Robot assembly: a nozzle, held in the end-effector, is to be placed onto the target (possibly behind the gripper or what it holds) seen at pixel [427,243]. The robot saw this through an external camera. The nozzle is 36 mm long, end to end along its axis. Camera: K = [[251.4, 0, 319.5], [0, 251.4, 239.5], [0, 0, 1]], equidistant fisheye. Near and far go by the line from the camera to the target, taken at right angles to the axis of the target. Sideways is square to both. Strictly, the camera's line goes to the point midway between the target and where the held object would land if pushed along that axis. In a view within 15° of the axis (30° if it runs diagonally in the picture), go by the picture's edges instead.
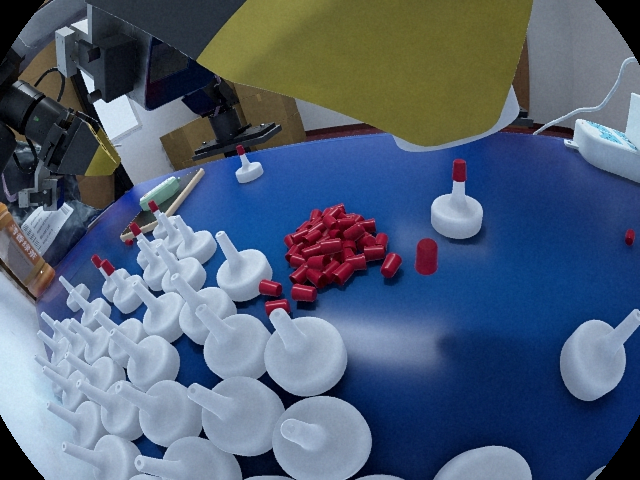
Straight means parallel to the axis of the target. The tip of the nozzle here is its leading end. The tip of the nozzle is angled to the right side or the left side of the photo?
It is angled to the right side.
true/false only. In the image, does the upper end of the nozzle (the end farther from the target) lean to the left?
true
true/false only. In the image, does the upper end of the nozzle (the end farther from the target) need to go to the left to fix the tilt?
false
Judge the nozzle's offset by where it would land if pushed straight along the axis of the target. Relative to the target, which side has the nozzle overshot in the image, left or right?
Right
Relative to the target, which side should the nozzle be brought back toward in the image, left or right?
Left
